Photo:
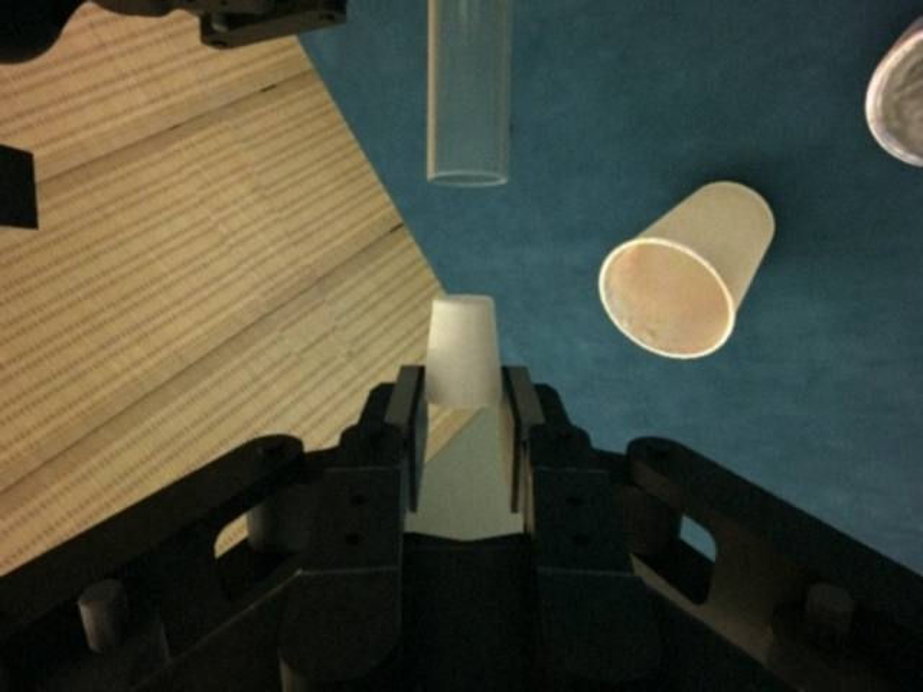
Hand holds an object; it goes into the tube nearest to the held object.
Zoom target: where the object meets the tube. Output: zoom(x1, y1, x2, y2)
zoom(290, 80, 620, 410)
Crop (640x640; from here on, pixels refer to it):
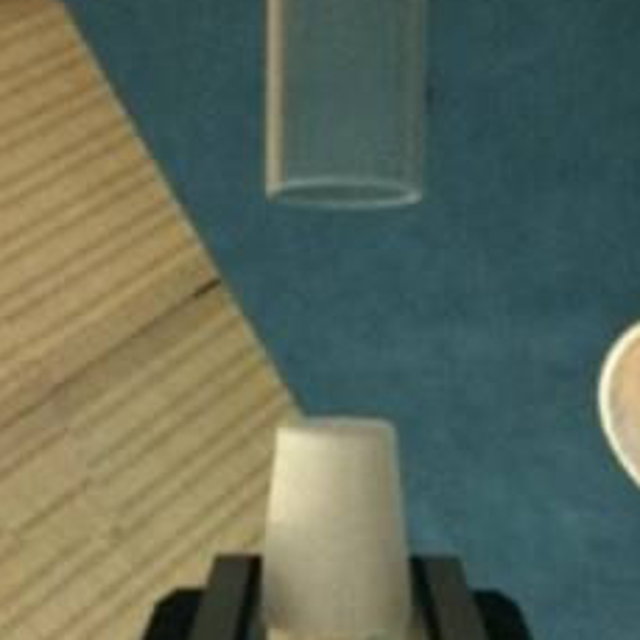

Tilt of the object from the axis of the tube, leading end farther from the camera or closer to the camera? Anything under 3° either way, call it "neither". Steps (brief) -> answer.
If it were straight, the object would be seen about 92° from end-on
It's seen about 96° from end-on
Its rear end leans 96 - 92 = 4° farther from the camera, so its leading end points closer to the camera
Answer: Closer

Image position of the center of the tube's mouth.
[344, 197]

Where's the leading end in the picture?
[336, 423]

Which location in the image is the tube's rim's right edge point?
[414, 198]

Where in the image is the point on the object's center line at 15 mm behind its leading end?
[335, 536]

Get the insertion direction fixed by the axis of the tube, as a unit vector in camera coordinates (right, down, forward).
[0.01, -0.99, -0.12]

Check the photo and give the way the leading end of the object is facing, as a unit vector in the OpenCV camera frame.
[0.01, -0.98, -0.19]

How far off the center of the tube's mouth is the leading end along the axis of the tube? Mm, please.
29.8 mm

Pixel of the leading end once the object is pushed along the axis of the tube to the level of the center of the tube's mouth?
[340, 187]

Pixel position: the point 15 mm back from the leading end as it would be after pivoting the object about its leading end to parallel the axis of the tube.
[335, 537]
